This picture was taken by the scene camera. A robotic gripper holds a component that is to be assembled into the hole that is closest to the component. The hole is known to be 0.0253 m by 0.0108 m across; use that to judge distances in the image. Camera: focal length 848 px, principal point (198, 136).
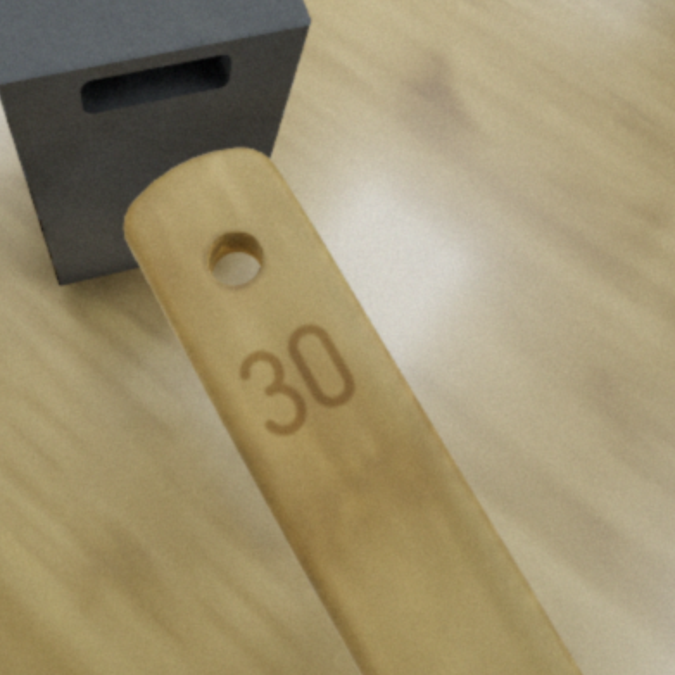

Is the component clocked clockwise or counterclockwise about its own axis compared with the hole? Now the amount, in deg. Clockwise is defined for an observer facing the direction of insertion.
8° counterclockwise
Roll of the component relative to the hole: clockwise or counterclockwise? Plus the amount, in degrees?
8° counterclockwise
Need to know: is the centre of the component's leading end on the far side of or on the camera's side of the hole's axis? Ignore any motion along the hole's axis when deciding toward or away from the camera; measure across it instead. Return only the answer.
camera's side
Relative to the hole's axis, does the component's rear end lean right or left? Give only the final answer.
right
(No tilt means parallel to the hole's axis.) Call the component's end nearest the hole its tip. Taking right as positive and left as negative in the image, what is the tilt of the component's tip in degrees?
-13°
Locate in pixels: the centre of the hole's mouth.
(157, 84)
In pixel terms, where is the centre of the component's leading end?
(181, 172)
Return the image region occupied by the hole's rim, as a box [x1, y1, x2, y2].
[79, 52, 233, 115]
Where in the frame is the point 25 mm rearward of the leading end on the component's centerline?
(263, 316)
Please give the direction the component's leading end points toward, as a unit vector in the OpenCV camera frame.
[-0.46, -0.79, 0.40]
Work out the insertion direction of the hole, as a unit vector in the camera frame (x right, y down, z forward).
[-0.25, -0.87, 0.43]
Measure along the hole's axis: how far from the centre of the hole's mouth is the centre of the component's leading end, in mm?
18.0 mm
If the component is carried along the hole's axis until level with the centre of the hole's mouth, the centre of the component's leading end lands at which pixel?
(154, 72)
